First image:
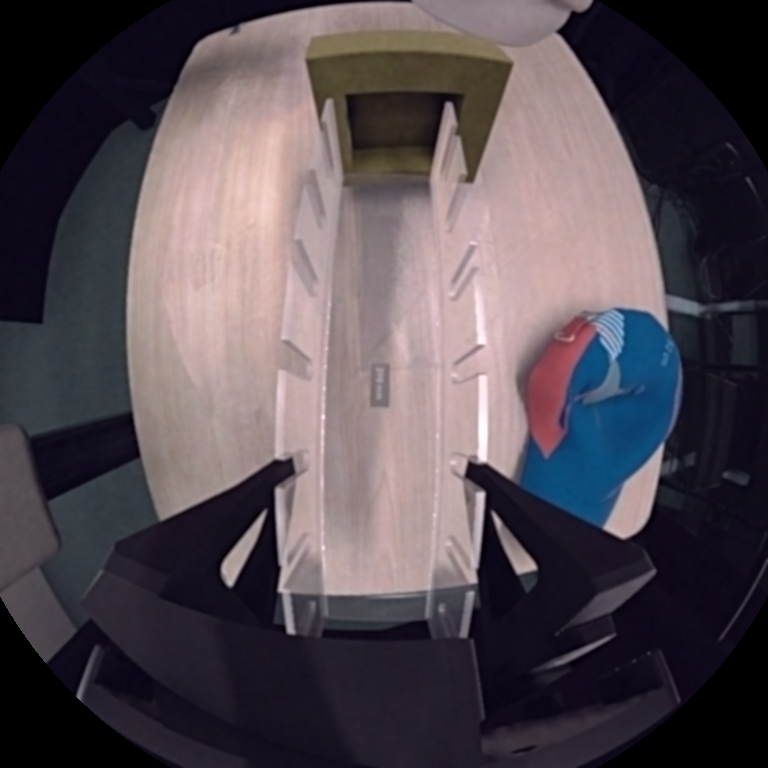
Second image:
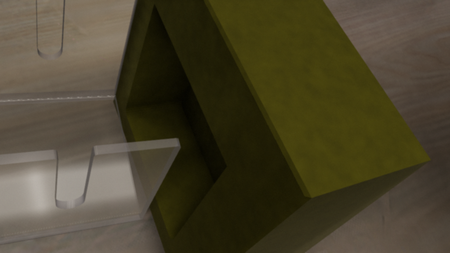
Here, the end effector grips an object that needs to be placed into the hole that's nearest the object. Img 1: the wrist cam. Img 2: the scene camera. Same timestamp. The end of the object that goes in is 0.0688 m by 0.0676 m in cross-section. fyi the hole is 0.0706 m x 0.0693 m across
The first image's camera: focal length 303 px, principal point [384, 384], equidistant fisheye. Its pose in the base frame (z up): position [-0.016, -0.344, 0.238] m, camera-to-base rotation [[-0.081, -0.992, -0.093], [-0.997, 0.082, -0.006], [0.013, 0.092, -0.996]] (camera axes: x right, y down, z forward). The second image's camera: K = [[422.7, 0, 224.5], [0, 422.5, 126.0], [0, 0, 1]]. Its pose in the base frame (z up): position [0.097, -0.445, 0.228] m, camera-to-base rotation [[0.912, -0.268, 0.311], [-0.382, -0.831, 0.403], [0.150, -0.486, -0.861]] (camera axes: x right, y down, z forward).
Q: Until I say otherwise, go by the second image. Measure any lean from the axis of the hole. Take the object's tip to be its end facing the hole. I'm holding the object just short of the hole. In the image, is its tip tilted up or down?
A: Down

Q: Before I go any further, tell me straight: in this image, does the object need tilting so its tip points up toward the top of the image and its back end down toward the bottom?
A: Yes

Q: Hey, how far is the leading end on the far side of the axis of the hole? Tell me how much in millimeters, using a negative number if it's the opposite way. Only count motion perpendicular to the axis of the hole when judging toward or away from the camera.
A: 4

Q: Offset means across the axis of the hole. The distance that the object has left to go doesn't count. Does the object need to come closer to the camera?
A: Yes.

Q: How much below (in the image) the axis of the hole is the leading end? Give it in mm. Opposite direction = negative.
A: -9

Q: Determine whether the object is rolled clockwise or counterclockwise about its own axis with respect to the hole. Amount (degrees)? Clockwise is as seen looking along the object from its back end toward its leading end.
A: 2° clockwise

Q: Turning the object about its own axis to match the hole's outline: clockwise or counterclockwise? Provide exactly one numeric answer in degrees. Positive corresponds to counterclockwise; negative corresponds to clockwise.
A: 2

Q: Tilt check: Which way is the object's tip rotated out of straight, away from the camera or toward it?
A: The tip is rotated 3° toward the camera.

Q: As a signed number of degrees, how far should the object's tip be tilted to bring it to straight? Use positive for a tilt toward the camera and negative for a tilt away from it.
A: -3°
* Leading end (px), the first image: [387, 140]
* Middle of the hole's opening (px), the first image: [402, 134]
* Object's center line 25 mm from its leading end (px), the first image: [387, 164]
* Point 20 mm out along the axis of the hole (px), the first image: [406, 152]
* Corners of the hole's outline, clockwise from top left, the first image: [342, 94], [464, 94], [447, 171], [353, 174]
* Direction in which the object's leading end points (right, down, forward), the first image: [0.02, -0.99, 0.11]
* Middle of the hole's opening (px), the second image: [163, 132]
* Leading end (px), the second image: [139, 113]
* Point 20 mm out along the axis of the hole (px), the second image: [114, 141]
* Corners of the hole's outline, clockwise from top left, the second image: [154, 3], [227, 166], [171, 242], [125, 111]
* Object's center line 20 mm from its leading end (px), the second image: [87, 116]
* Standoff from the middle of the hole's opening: 7 mm
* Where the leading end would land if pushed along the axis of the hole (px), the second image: [155, 110]
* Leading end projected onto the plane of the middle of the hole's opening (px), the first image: [386, 134]
